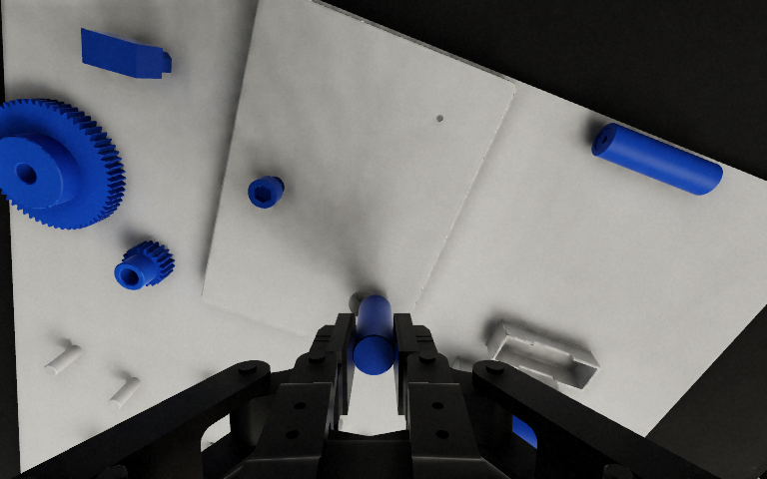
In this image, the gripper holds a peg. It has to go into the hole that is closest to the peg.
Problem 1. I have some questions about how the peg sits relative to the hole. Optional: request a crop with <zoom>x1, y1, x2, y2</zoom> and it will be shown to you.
<zoom>300, 270, 460, 430</zoom>
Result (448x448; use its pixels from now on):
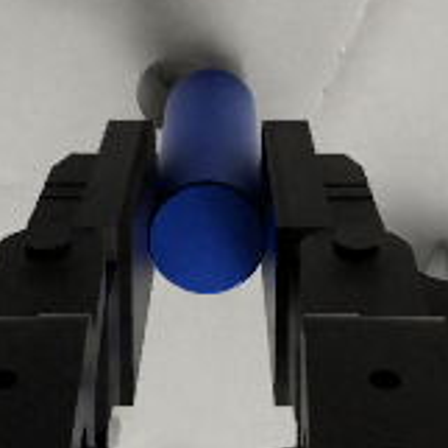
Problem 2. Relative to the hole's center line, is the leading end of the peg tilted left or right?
left
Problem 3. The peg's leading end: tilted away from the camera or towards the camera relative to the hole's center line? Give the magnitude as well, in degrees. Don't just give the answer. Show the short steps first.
If it were straight, the peg would be seen about 33° from end-on
It's seen about 20° from end-on
Its rear end leans 33 - 20 = 13° towards the camera, so its leading end points away from the camera
Final answer: away, 13°
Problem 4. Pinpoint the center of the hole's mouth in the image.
(182, 97)
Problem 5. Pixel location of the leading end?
(210, 111)
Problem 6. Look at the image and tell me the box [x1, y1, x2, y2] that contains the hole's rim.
[136, 56, 227, 135]
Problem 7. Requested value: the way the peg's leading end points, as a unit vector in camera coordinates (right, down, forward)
[-0.01, -0.16, 0.99]
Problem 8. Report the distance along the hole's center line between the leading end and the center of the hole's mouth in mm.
3.5 mm
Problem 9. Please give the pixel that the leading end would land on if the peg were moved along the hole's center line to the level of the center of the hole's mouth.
(212, 100)
